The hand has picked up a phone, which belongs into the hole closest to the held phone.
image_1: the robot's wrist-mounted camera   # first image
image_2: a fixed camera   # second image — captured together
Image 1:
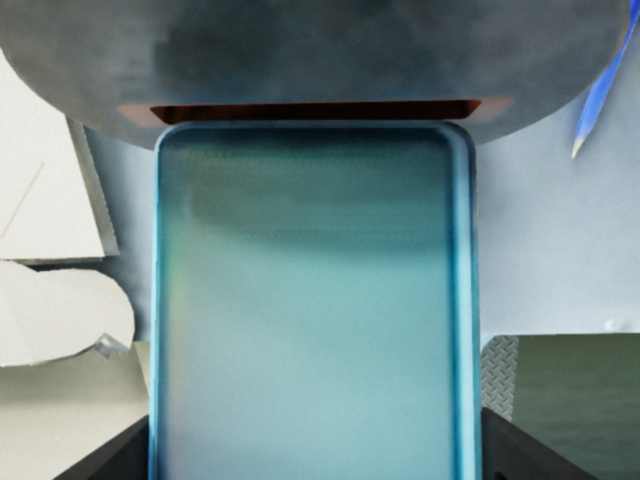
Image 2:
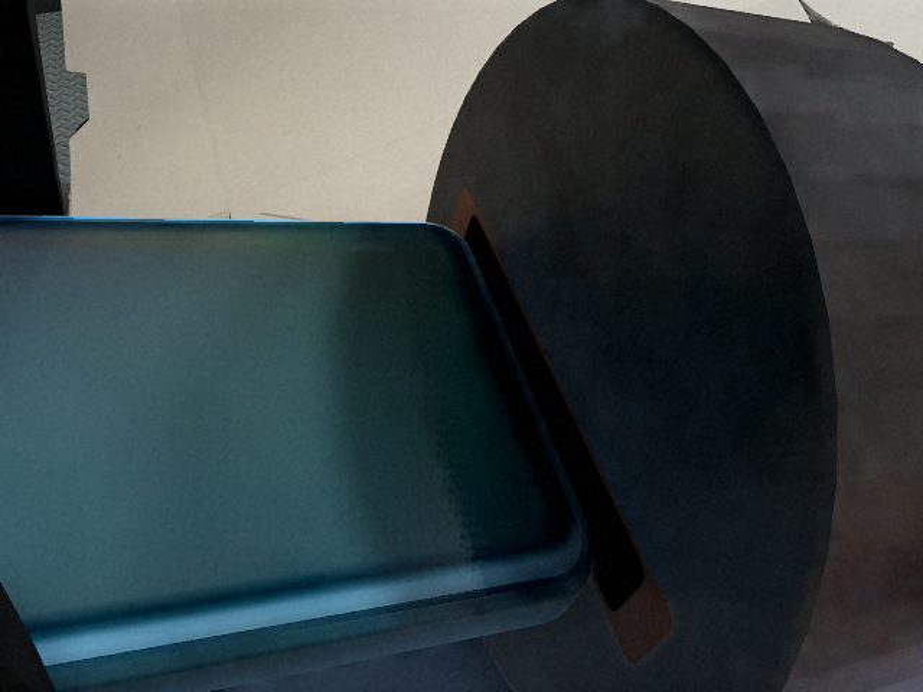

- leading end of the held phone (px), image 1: [315, 125]
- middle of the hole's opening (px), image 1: [315, 113]
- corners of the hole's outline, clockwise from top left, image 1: [146, 106], [485, 99], [465, 119], [167, 125]
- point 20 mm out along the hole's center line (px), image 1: [317, 186]
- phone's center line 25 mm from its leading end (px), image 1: [315, 216]
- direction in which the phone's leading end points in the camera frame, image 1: [0.00, -1.00, 0.05]
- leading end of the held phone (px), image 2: [516, 388]
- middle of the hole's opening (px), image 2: [532, 382]
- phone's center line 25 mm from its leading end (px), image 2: [388, 398]
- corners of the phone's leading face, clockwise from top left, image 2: [467, 232], [607, 558], [578, 592], [454, 274]
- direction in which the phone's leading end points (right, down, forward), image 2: [0.93, -0.04, 0.37]
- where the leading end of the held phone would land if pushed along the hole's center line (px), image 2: [529, 387]
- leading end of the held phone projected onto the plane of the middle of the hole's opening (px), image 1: [315, 115]

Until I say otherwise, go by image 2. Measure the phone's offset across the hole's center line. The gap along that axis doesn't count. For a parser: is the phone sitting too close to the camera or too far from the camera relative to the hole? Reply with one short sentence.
It is too far from the camera.

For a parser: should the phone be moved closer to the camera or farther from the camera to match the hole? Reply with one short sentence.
It should be moved closer to the camera.

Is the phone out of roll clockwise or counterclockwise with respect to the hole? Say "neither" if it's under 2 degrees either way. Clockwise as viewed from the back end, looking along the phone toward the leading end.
neither

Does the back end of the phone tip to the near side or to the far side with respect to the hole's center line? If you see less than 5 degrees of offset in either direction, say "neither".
neither

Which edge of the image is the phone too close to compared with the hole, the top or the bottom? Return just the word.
bottom

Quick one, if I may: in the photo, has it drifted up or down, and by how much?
Down, 0.9 mm

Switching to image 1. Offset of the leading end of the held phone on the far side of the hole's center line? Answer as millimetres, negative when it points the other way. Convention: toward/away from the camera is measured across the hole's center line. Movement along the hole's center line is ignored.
1.7

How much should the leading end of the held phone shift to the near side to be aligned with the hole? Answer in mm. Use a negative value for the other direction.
1.7
